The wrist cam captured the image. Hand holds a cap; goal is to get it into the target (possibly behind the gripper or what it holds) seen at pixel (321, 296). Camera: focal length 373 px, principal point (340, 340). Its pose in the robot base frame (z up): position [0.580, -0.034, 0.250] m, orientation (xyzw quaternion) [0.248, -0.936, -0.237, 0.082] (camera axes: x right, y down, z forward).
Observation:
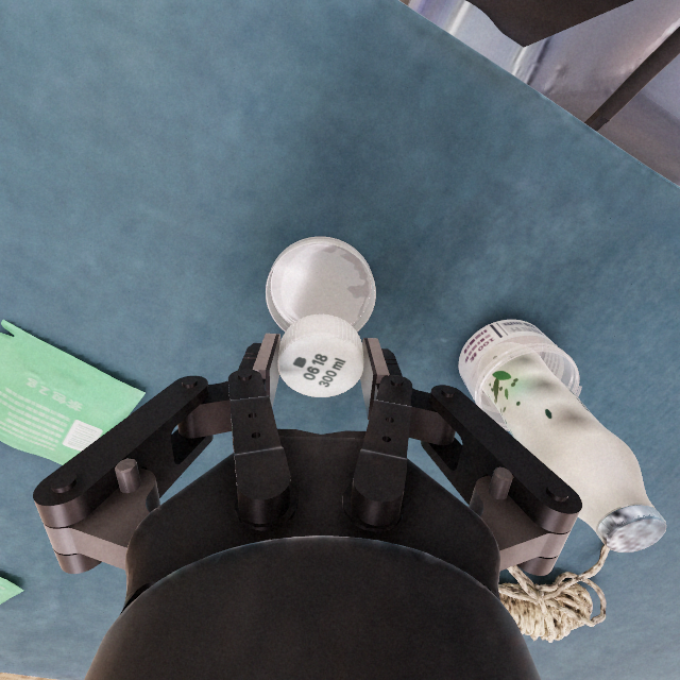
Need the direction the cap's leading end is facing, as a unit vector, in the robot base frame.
[0.07, -0.15, -0.99]
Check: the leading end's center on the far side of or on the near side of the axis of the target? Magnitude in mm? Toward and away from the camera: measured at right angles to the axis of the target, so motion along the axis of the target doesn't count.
far side, 15.4 mm
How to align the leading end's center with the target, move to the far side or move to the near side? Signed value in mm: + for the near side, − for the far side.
+15.4
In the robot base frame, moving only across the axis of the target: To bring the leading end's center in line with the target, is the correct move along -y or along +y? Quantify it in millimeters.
-y, 13.3 mm
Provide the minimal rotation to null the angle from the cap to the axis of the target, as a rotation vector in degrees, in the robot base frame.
[8, 4, 0]
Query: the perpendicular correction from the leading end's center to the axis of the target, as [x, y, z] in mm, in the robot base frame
[7.8, -13.3, 0.0]
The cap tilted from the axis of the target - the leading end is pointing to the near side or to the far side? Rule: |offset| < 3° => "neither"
near side
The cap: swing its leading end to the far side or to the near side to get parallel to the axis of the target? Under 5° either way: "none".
far side
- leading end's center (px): (321, 345)
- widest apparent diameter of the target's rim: 107 px
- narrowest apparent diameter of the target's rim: 99 px
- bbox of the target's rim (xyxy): [267, 243, 374, 343]
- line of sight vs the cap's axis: 39°
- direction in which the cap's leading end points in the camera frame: [-0.02, -0.62, 0.79]
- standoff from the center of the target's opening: 26.7 mm
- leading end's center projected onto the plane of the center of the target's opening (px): (321, 322)
